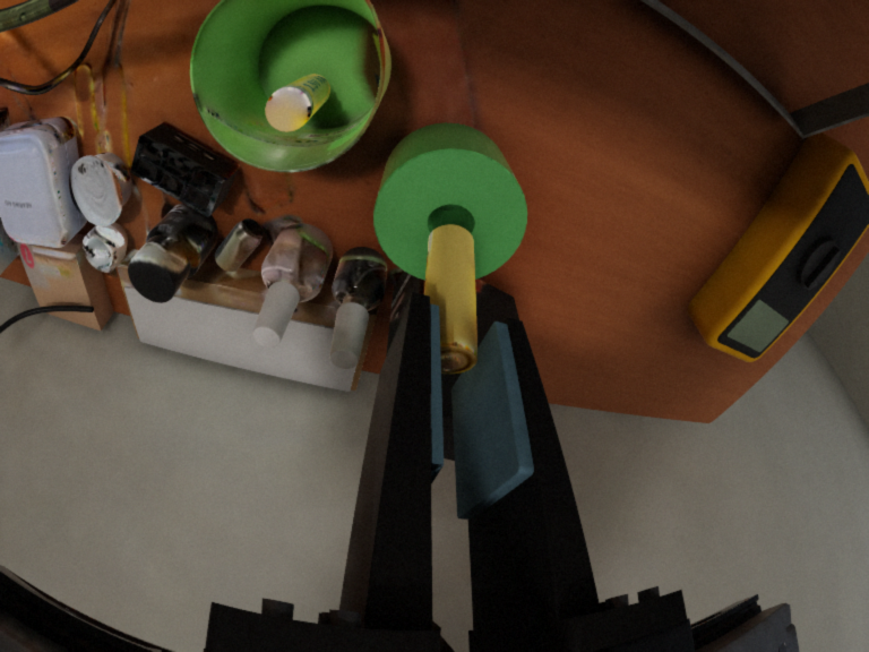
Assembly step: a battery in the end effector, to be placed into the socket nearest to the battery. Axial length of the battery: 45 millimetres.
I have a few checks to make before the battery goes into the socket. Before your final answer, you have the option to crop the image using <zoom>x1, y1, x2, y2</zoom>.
<zoom>350, 90, 600, 340</zoom>
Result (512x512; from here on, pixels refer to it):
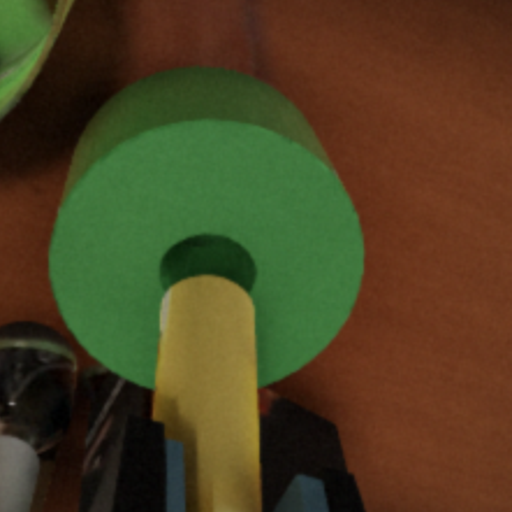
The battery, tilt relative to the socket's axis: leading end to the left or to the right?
right
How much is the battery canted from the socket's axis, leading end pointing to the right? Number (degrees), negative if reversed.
4.6
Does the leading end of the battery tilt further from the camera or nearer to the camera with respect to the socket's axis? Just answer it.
nearer
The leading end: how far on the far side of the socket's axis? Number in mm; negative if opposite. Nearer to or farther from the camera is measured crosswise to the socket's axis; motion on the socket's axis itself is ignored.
-4
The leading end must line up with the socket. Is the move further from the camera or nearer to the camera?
further
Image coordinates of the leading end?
(207, 305)
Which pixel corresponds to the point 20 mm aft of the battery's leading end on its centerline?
(205, 401)
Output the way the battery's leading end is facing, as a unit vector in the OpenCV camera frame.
[0.05, -0.81, 0.59]
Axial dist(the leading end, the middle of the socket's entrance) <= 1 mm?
no
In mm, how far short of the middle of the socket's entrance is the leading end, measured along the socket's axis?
18 mm
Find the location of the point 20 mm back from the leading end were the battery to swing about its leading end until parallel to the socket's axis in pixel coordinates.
(215, 382)
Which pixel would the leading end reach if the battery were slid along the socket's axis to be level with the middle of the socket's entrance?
(202, 253)
